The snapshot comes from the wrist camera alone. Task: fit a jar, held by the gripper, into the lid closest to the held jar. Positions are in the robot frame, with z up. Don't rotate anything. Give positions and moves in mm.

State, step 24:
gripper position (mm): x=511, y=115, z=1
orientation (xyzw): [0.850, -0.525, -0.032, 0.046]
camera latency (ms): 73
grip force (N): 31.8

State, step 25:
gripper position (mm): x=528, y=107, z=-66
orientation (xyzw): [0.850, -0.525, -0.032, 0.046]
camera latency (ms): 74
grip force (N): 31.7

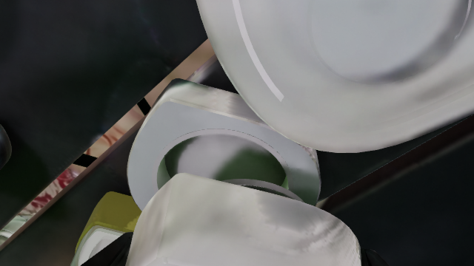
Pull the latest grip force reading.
31.7 N
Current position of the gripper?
x=528, y=107, z=-66
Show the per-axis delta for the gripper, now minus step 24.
x=17, y=-8, z=-67
